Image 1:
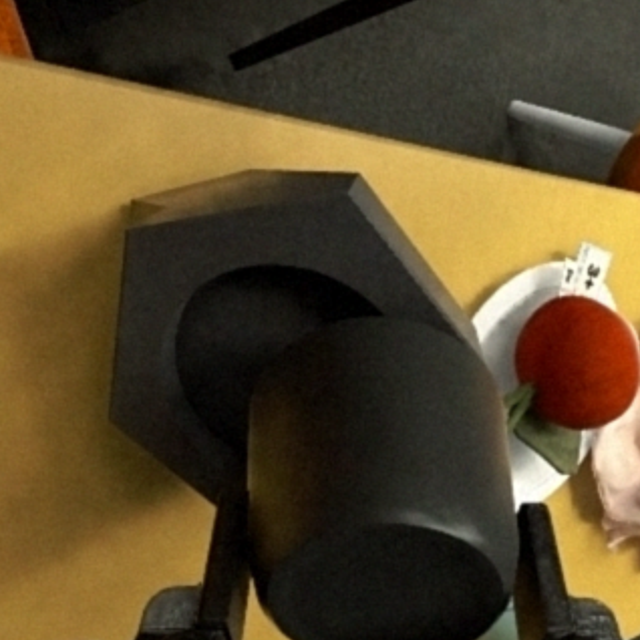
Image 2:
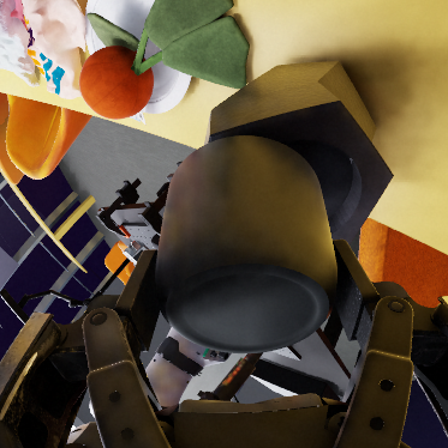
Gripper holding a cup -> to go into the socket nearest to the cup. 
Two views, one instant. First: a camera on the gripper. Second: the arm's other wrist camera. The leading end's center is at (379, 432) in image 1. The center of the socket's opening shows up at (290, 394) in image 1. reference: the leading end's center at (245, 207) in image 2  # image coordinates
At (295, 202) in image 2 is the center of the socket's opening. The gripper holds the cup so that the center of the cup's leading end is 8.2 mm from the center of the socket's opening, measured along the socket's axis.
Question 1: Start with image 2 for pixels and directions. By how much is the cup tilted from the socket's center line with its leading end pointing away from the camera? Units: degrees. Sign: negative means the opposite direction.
7

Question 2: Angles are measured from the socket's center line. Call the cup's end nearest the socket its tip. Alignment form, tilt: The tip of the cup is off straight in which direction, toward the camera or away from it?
The tip is off straight by 7° away from the camera.

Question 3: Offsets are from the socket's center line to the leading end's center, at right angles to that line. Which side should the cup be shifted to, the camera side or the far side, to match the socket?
The far side, 13.1 mm.

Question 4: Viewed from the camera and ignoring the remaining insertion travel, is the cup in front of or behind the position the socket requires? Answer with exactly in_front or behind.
in_front

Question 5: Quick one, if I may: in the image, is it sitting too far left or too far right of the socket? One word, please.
left

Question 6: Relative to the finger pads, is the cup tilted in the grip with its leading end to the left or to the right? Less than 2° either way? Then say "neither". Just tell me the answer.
neither

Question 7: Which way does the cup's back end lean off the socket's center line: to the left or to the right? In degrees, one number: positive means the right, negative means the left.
-2

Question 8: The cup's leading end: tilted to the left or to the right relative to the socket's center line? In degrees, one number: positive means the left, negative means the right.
-2
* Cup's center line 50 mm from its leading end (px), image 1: (382, 545)
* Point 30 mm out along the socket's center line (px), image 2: (309, 240)
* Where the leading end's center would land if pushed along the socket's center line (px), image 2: (243, 197)
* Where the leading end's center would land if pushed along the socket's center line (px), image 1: (380, 420)

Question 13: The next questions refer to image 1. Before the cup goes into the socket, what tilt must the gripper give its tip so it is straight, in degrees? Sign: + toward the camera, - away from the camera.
-6°

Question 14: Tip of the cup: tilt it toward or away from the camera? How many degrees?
Away, 6°

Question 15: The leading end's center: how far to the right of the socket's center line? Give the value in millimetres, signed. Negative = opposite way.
30.4
